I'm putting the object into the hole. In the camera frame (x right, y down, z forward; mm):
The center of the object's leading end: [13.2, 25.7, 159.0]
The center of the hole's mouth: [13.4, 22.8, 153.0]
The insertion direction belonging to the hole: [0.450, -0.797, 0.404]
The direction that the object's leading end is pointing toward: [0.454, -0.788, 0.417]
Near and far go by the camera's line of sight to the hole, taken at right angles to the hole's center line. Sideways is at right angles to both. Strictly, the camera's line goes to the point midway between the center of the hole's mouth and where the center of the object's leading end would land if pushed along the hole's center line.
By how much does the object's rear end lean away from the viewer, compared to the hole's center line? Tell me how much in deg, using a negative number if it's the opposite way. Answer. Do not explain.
-1

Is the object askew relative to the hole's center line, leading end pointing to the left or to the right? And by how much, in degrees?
0 degrees

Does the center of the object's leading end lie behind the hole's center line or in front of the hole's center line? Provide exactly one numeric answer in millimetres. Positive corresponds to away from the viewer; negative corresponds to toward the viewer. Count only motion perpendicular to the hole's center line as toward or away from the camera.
+7
